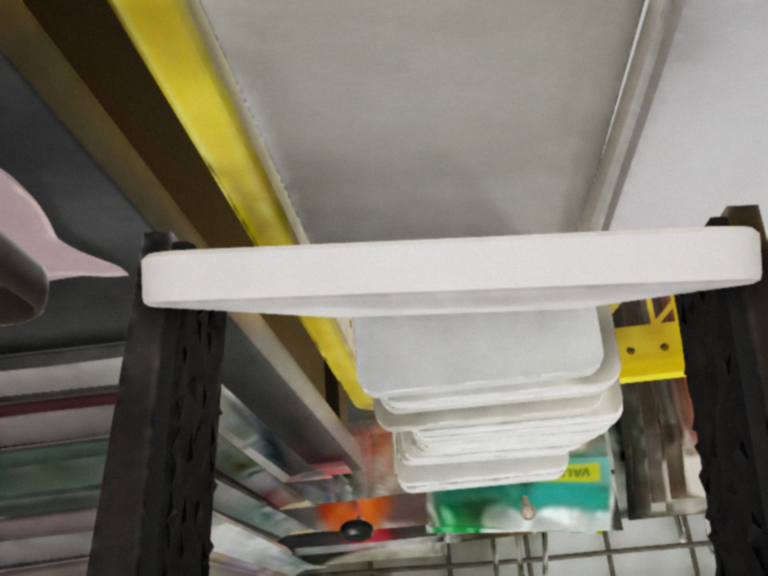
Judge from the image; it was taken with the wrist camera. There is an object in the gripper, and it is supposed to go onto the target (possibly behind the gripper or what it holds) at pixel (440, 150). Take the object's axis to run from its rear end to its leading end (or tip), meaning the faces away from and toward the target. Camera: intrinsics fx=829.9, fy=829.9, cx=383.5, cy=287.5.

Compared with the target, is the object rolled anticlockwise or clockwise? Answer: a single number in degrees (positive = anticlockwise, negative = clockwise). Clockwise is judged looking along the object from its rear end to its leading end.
1

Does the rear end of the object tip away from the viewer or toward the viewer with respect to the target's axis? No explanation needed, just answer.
away

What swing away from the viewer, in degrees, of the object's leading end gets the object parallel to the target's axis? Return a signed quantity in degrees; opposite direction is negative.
19

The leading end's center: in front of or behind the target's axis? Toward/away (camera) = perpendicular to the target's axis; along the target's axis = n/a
behind

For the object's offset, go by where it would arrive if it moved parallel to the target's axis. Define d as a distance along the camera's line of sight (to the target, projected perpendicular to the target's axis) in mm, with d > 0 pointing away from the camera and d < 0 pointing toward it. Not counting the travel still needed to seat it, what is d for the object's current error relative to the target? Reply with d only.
3

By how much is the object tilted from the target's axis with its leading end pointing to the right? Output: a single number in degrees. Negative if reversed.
4

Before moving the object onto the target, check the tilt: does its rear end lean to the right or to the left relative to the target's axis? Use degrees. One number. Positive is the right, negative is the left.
-4

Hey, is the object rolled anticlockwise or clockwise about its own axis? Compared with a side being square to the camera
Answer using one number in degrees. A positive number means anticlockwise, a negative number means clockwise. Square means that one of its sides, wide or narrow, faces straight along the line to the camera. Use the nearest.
1
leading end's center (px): (448, 277)
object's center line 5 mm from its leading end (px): (449, 301)
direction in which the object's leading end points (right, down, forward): [-0.03, -1.00, 0.05]
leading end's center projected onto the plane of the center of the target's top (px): (434, 158)
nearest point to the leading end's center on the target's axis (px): (454, 271)
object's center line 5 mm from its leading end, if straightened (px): (450, 300)
